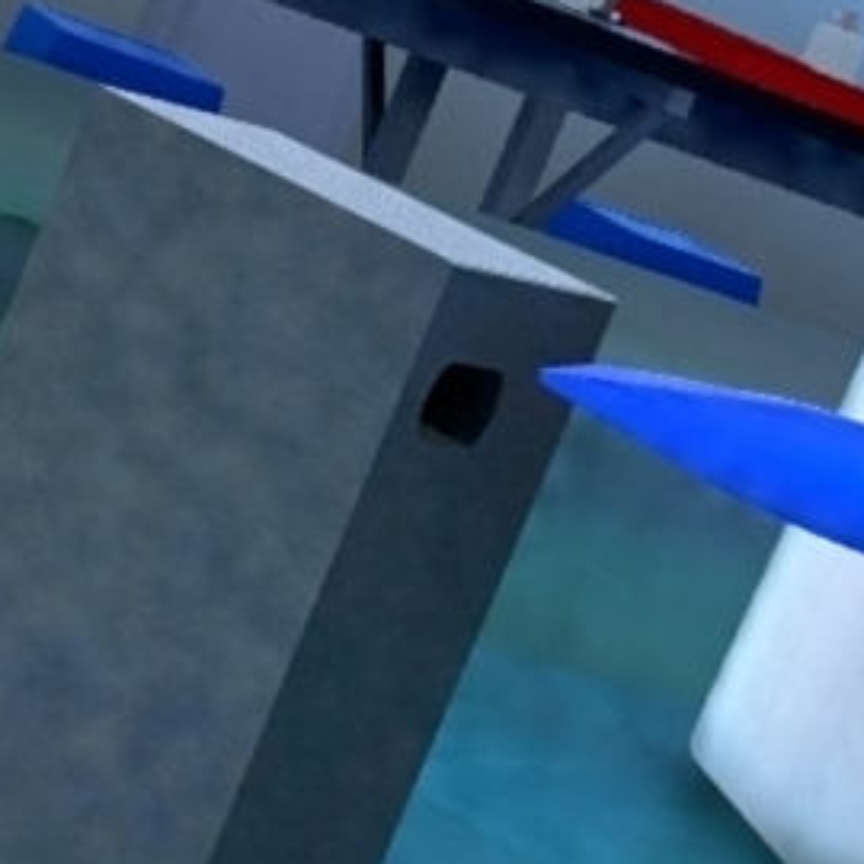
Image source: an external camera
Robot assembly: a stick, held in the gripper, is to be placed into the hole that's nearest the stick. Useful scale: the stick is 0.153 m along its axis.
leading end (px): [566, 370]
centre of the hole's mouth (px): [460, 405]
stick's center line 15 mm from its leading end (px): [743, 441]
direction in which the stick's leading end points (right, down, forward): [-0.76, -0.31, 0.57]
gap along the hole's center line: 8 mm
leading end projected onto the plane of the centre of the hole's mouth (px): [478, 325]
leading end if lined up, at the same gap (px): [547, 452]
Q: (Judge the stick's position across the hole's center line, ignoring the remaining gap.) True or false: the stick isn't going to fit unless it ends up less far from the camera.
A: False
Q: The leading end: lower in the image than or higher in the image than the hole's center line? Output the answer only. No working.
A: higher
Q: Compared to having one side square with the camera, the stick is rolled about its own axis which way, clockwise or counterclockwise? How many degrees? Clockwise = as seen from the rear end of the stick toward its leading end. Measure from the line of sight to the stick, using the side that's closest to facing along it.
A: counterclockwise, 14°
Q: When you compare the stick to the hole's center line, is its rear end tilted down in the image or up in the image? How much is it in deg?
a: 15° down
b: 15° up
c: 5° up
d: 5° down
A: c
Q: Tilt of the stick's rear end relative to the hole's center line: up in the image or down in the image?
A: up
